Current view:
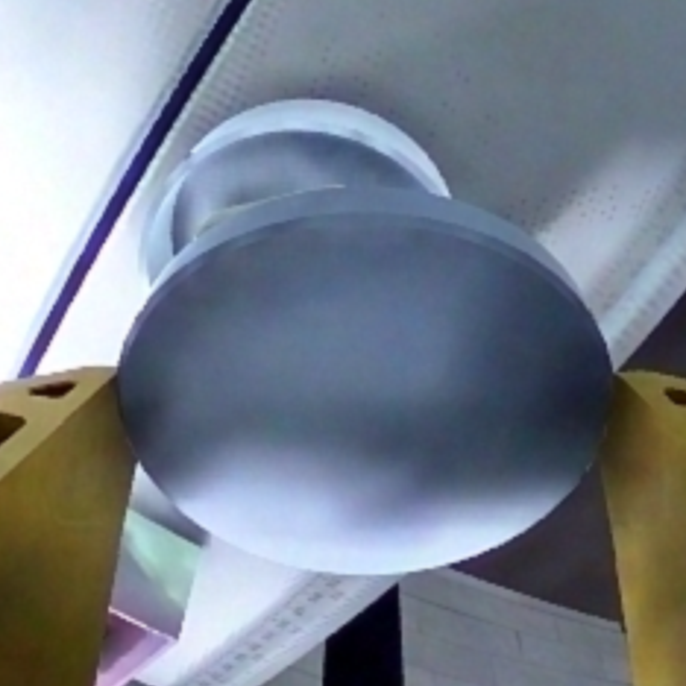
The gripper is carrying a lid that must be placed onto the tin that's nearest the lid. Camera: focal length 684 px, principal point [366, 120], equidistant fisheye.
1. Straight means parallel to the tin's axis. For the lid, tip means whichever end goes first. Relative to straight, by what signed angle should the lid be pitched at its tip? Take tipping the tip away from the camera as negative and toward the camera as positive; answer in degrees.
-5°

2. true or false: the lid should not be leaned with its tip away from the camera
false

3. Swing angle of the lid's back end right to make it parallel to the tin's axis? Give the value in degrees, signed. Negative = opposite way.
0

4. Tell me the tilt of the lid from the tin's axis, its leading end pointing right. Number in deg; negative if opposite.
0

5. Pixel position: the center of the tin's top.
[300, 285]

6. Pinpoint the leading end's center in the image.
[364, 402]

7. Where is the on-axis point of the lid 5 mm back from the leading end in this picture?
[364, 426]

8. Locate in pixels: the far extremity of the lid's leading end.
[344, 540]

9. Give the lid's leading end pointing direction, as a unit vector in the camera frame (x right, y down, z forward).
[0.00, -0.32, 0.95]

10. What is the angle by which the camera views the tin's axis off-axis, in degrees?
27

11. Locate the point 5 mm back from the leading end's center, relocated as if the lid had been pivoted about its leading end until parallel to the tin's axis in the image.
[364, 423]

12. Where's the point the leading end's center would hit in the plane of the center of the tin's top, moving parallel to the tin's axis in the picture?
[365, 287]

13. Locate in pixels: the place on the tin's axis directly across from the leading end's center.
[278, 398]
